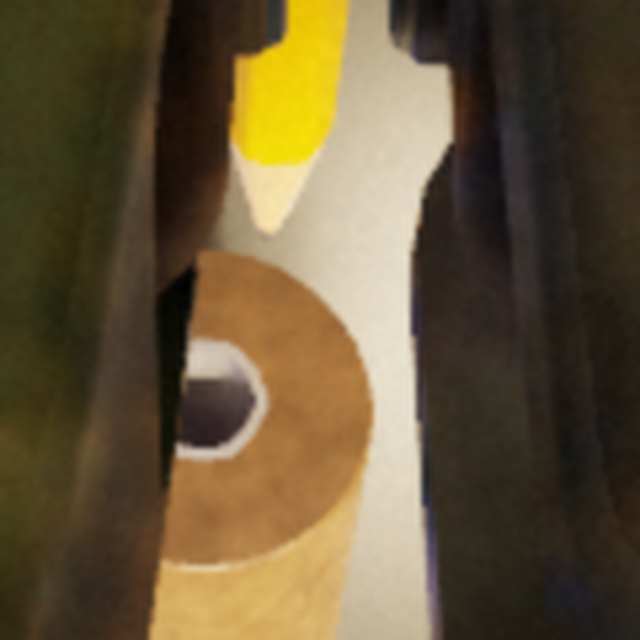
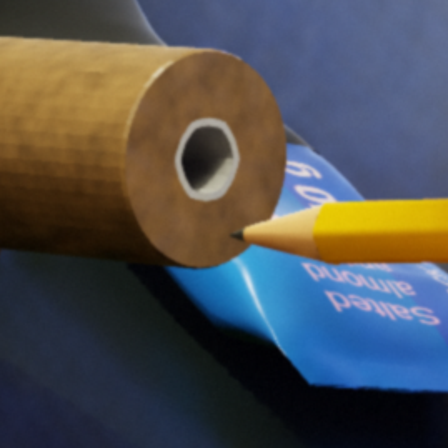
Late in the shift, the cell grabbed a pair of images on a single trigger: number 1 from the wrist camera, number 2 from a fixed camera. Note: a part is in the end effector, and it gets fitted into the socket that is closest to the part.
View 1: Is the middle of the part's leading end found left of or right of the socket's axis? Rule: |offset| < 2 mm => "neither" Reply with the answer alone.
right
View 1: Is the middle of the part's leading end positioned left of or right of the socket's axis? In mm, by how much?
right, 3.9 mm
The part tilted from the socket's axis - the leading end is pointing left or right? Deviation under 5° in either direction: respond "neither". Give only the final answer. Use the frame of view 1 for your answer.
neither
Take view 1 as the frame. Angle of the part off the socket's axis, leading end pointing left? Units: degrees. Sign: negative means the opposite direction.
0
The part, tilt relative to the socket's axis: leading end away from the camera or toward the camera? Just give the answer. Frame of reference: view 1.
away
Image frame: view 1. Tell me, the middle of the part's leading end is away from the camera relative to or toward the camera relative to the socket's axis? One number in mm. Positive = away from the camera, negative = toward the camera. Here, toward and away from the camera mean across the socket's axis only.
+8.2
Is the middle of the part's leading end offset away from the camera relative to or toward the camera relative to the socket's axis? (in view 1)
away
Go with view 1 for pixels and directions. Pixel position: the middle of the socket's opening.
(200, 398)
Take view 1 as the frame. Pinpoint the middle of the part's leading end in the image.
(266, 238)
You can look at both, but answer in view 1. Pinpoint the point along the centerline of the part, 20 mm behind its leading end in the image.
(279, 94)
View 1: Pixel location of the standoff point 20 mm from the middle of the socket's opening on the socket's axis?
(209, 250)
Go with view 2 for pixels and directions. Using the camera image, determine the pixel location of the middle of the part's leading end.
(231, 235)
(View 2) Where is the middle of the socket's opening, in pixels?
(207, 159)
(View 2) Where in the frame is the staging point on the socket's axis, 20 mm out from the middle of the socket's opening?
(328, 169)
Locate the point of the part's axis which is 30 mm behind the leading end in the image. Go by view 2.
(420, 231)
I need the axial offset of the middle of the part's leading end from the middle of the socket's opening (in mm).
8.9 mm
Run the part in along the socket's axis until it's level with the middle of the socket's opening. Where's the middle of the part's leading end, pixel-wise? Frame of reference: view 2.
(177, 230)
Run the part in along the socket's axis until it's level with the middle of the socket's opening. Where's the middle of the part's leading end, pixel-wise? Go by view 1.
(260, 303)
